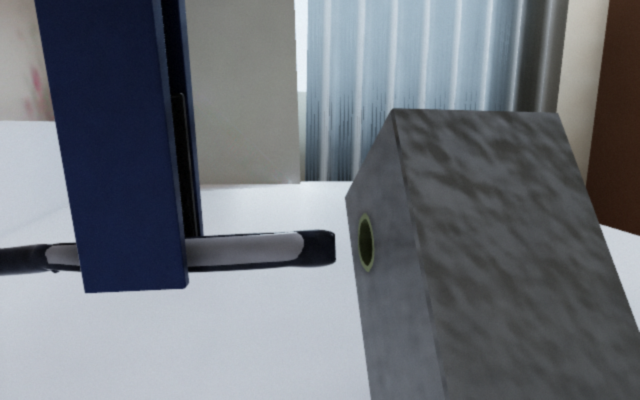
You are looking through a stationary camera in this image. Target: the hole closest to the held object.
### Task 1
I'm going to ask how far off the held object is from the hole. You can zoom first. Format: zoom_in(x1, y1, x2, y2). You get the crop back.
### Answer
zoom_in(180, 120, 390, 330)
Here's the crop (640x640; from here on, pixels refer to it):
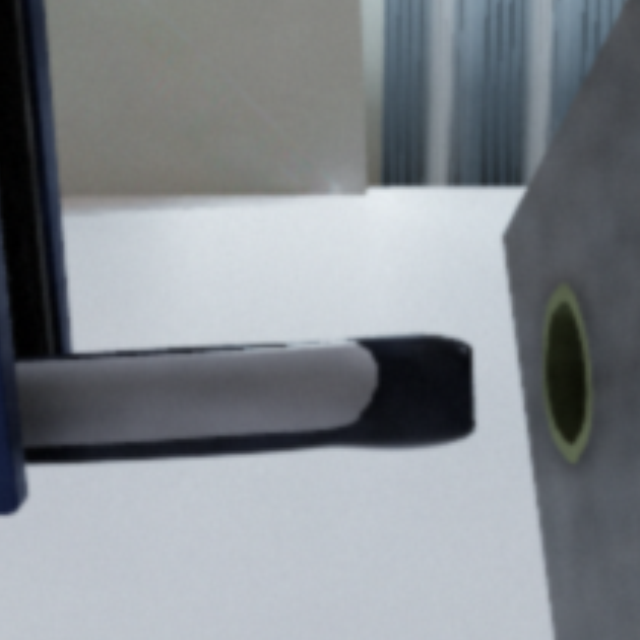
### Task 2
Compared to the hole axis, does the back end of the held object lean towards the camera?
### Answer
no
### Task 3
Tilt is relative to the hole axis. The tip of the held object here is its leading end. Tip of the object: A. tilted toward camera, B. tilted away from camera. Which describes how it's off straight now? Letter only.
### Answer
A
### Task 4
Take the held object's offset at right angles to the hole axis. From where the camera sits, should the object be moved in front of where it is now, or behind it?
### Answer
in front
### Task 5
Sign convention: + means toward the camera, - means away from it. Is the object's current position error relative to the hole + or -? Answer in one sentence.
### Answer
The error is -.
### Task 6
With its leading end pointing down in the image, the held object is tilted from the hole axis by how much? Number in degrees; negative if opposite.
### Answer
0
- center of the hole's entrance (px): (565, 373)
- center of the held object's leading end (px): (474, 388)
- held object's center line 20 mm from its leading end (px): (258, 396)
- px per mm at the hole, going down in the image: 11.2
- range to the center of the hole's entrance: 12.4 cm
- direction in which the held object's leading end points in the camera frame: [1.00, -0.04, -0.02]
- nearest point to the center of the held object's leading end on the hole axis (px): (487, 375)
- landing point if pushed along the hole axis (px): (548, 386)
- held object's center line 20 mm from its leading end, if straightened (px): (256, 396)
